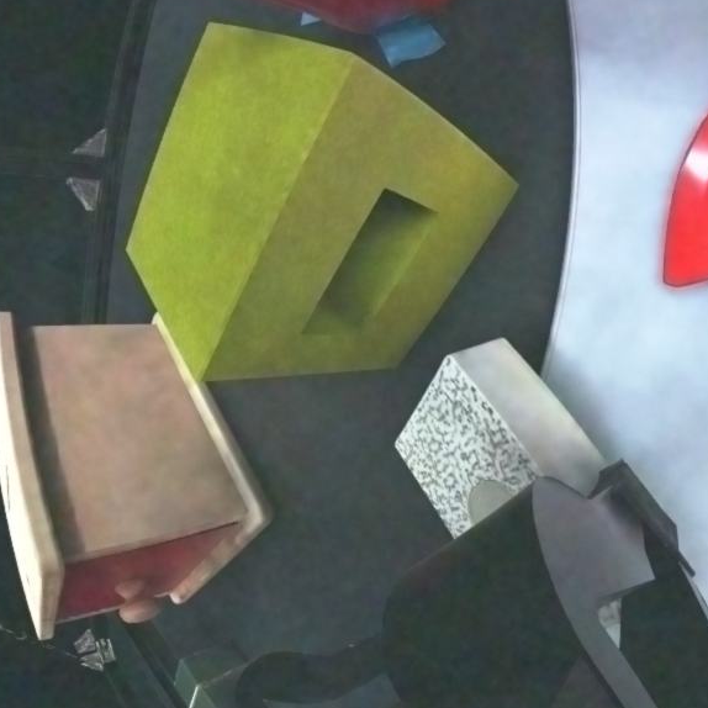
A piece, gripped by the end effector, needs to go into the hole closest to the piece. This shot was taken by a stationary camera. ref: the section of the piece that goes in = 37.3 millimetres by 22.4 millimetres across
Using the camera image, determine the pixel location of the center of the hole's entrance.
(372,271)

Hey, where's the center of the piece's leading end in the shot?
(446,392)

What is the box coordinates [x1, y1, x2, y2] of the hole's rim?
[299, 187, 440, 335]

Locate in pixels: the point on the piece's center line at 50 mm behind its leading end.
(558,546)

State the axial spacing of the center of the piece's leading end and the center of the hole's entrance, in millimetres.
25 mm

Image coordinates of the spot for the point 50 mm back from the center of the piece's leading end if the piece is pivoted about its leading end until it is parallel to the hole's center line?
(564,539)

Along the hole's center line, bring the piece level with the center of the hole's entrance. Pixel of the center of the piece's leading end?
(391,332)

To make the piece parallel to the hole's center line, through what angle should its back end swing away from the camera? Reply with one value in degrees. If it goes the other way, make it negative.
4

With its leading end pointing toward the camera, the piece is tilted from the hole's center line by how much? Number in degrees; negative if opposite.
-4

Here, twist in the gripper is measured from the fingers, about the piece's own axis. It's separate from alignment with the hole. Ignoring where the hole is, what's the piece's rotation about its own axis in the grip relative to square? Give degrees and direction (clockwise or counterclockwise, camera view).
10° counterclockwise

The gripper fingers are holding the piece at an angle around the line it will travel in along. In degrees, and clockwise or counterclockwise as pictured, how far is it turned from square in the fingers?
10 degrees, counterclockwise

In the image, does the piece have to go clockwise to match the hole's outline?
Yes.

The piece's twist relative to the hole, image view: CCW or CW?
CCW

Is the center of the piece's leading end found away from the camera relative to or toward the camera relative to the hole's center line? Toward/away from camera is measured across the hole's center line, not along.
away

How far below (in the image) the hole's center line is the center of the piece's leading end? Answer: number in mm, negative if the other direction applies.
8

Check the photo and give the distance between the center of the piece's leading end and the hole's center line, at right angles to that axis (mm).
30 mm
